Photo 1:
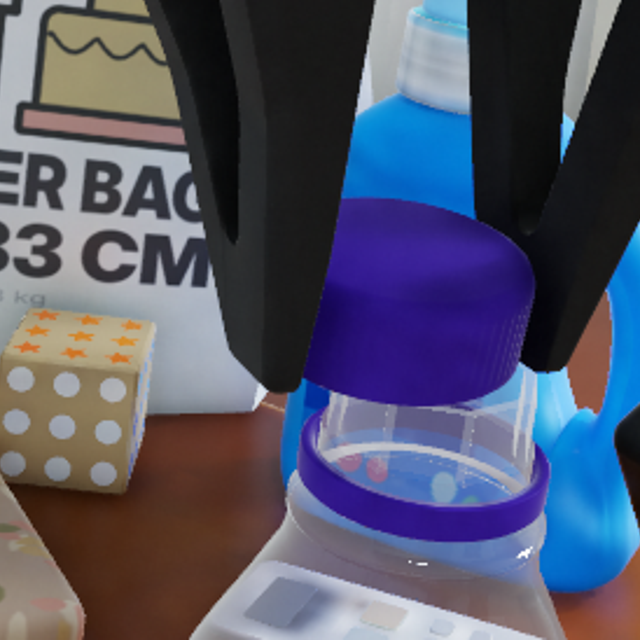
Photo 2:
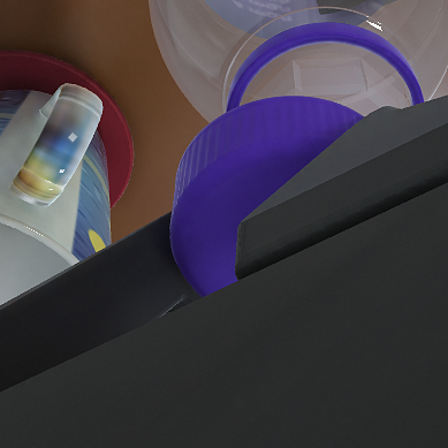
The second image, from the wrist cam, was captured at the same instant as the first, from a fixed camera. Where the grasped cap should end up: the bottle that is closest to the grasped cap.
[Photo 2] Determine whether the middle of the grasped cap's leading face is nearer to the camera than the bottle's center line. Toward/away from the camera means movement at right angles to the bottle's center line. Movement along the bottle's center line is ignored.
no
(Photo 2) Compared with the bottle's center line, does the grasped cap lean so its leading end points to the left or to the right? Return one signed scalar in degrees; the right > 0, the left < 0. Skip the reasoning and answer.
-1
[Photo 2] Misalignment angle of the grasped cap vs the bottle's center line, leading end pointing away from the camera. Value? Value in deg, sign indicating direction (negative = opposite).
-7
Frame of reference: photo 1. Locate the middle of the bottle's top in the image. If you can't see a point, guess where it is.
(438,368)
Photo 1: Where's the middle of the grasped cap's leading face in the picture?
(388,338)
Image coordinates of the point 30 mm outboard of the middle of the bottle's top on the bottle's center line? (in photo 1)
(478,114)
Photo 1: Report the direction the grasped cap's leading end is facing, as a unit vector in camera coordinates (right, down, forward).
[-0.16, 0.94, 0.30]
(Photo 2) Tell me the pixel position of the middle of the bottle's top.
(331,160)
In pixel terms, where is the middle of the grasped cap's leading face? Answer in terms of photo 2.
(288,187)
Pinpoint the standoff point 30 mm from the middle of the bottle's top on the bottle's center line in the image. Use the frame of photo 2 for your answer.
(353,305)
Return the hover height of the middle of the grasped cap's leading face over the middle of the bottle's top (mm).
3.4
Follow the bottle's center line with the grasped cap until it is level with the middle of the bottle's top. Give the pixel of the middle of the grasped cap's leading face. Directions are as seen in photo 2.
(287,174)
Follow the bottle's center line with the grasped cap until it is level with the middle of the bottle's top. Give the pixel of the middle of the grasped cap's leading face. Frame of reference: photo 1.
(384,366)
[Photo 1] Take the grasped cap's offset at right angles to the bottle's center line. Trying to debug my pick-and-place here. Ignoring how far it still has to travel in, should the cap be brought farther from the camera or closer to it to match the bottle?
Farther
